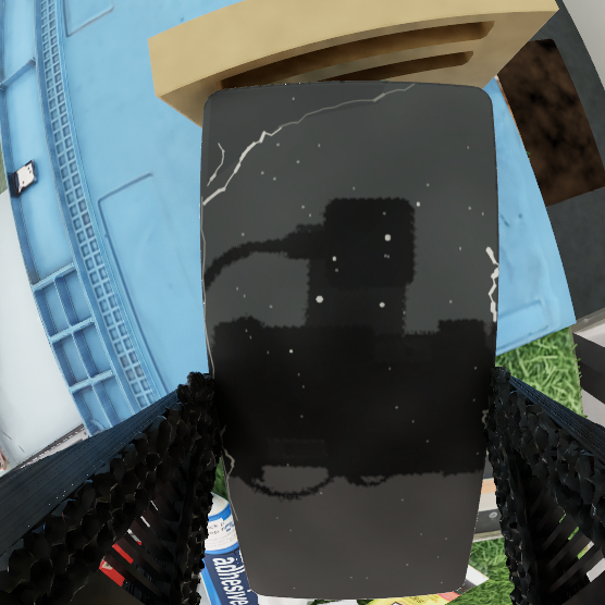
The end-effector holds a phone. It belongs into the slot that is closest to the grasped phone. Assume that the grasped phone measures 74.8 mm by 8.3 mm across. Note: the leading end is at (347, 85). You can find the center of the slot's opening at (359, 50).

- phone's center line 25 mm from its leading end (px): (348, 178)
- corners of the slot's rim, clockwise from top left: (212, 83), (497, 20), (484, 38), (225, 98)
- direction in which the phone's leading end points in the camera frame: [-0.01, -1.00, -0.10]
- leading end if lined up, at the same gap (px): (369, 83)
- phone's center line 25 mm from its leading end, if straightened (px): (374, 175)
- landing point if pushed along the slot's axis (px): (337, 51)
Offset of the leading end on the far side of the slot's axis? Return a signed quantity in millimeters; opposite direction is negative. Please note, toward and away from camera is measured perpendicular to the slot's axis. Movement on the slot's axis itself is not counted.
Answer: -3
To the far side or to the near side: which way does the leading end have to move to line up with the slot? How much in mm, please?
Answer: 3 mm to the far side
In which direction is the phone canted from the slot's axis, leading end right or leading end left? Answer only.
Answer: right
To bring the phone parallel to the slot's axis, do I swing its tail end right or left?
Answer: right
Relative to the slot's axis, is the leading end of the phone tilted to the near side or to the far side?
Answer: far side
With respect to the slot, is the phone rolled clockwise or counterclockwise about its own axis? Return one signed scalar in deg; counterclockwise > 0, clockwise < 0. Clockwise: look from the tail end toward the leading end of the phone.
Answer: 0.0
